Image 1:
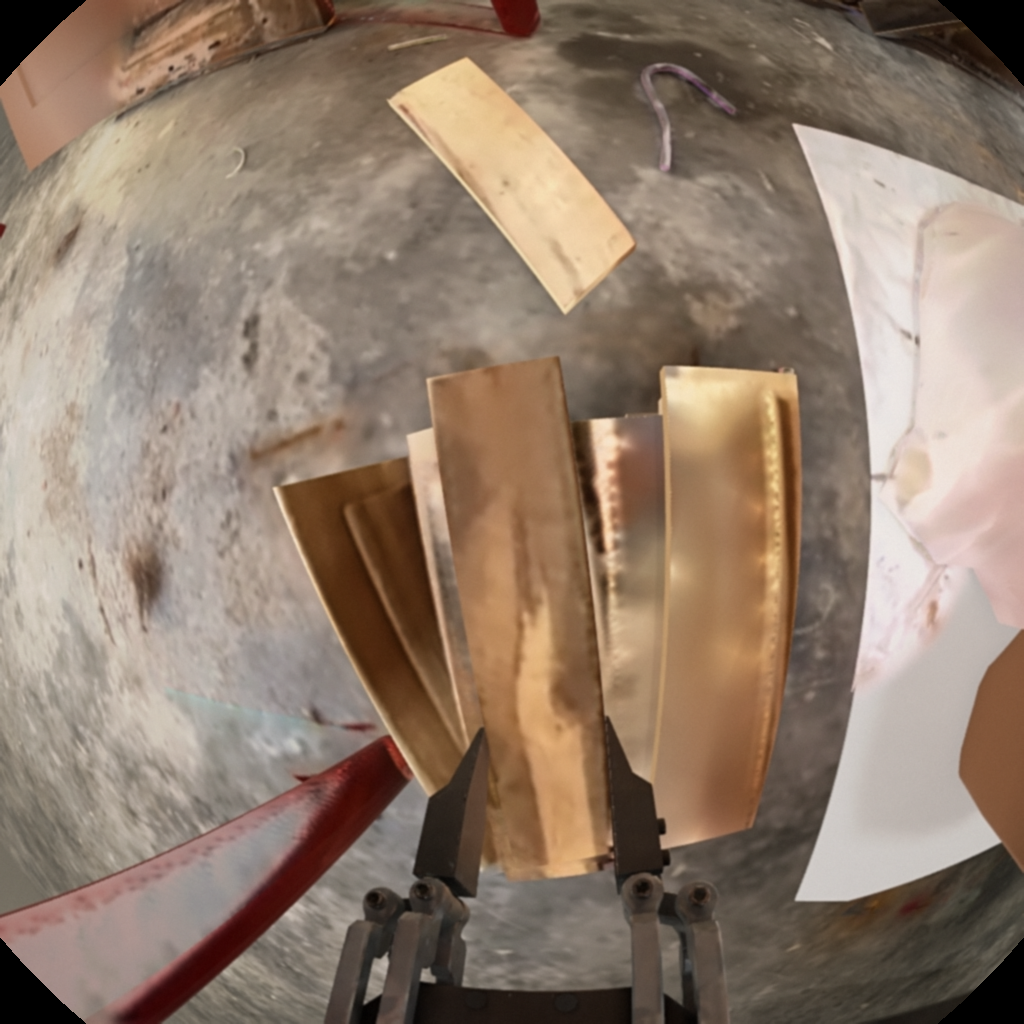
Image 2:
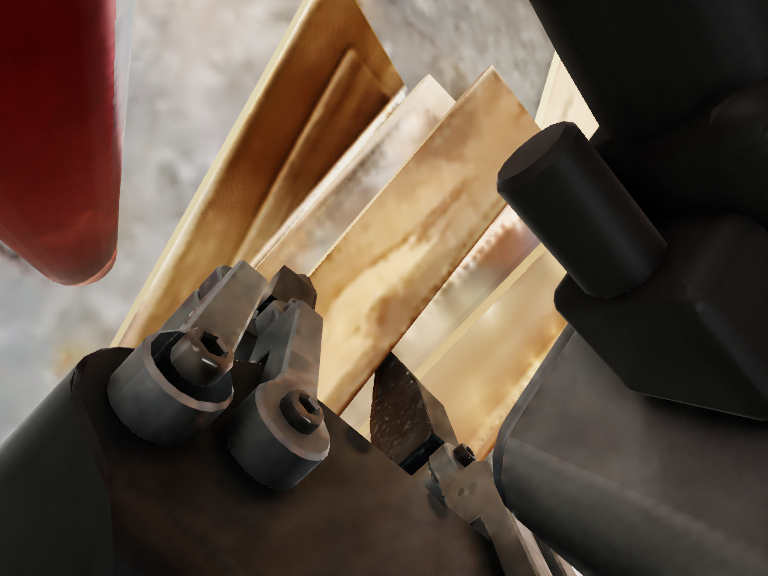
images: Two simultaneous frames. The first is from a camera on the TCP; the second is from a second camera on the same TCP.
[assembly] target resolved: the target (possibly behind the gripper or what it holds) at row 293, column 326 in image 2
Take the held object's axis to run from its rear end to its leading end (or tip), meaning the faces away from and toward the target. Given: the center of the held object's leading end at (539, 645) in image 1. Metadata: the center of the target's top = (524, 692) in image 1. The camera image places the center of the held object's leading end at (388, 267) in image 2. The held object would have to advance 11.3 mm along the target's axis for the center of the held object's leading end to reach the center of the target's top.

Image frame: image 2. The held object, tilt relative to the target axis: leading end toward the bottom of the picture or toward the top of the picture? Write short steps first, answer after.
Leading end at (388, 267)
10 mm back along its center line: (399, 265)
If it were straight, that would be at (398, 266)
The difference has a component of 0.7 px toward the top of the picture
At about 2.71 px/mm, that's 0.7 / 2.71 = 0.3 mm
Its rear end leans asin(0.3 / 10) = 2° that way, so its leading end points toward the bottom of the picture
=> down
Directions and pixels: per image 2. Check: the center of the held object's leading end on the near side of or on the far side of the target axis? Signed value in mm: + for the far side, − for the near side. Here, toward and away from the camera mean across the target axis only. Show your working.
Image 2: leading end at (388, 267), target at (326, 293)
Image 1: leading end at (539, 645), target at (524, 692)
Let g be the gap along the axis, d the offset away from image 2's camera, and s the offset downward in image 2
s ≈ -8.1 mm
In image 2 it looks 23.9 mm out along the axis: 0.26 g + 0.96 d + 0.08 s = 23.9
In image 1 it looks -16.7 mm out along the axis: 0.43 g - 0.84 d + 0.32 s = -16.7
Solving: g = 11.2 mm, d = 22.5 mm
=> 22.5
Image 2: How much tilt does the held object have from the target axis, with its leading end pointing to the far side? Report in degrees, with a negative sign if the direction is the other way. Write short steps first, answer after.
Leading end at (388, 267)
10 mm back along its center line: (399, 265)
If it were straight, that would be at (398, 266)
The difference has a component of 0.5 px to the far side
At about 2.48 px/mm, that's 0.5 / 2.48 = 0.2 mm
Its rear end leans asin(0.2 / 10) = 1° that way, so its leading end points to the near side
=> -1
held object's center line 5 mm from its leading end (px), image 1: (538, 650)
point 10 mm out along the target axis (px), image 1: (521, 704)
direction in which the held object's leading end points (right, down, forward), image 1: [0.16, -0.01, 0.99]
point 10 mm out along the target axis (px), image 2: (333, 293)
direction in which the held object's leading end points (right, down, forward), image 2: [-0.39, 0.04, 0.92]
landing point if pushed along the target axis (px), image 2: (377, 269)
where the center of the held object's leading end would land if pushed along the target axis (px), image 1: (542, 635)
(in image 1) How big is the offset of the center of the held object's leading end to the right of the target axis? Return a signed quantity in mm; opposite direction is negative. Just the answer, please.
0.4
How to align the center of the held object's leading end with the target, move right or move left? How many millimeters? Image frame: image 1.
0.4 mm left
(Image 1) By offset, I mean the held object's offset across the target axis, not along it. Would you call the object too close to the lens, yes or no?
Yes
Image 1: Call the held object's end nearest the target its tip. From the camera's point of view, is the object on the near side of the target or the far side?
The near side.
